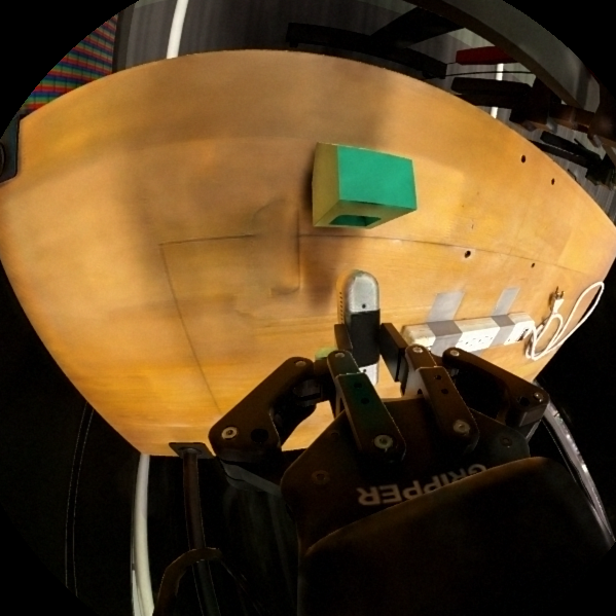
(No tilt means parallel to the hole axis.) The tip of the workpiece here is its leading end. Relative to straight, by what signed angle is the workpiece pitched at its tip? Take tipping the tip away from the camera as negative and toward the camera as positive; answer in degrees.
+7.3°
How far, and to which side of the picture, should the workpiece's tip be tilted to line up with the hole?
1.6° to the right
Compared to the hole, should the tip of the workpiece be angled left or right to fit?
Right.
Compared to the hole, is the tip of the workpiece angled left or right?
Left.
